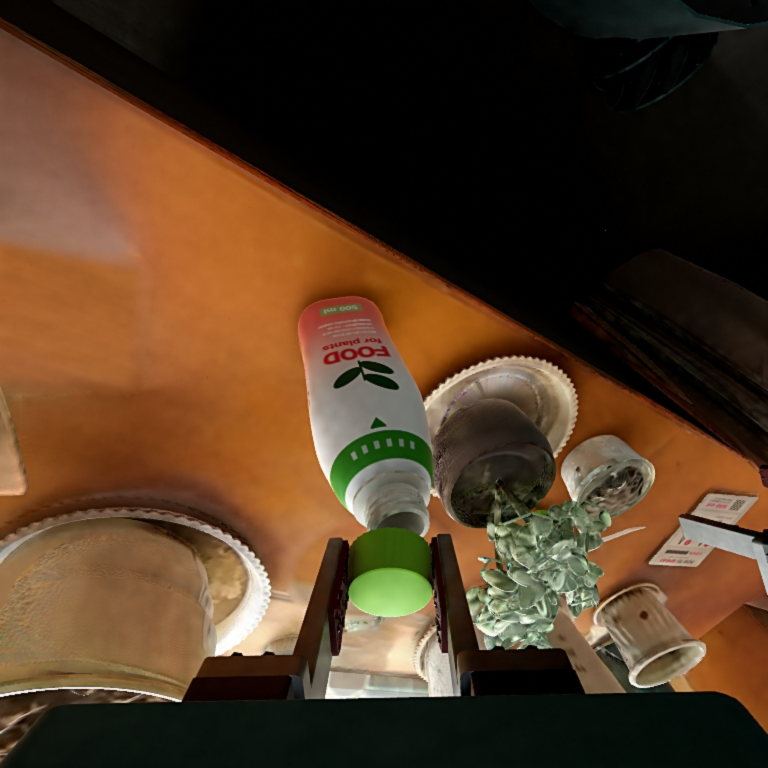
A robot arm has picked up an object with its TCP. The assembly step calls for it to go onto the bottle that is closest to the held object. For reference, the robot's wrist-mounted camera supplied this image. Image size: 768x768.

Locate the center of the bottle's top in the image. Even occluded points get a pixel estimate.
[400, 529]
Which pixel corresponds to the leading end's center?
[389, 554]
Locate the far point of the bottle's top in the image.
[405, 548]
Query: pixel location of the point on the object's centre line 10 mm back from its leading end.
[390, 578]
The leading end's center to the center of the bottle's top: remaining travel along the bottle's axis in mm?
11.9 mm
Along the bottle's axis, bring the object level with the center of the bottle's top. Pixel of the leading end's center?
[383, 529]
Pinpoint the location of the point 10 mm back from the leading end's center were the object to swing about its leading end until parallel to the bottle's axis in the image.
[395, 577]
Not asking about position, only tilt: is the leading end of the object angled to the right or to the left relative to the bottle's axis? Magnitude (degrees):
12° right
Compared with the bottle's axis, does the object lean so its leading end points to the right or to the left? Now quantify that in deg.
12° right
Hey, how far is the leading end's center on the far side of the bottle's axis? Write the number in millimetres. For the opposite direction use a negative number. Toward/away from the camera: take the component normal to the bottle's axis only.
-2.9
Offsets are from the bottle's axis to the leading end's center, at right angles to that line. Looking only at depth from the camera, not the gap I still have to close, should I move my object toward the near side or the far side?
Toward the far side.
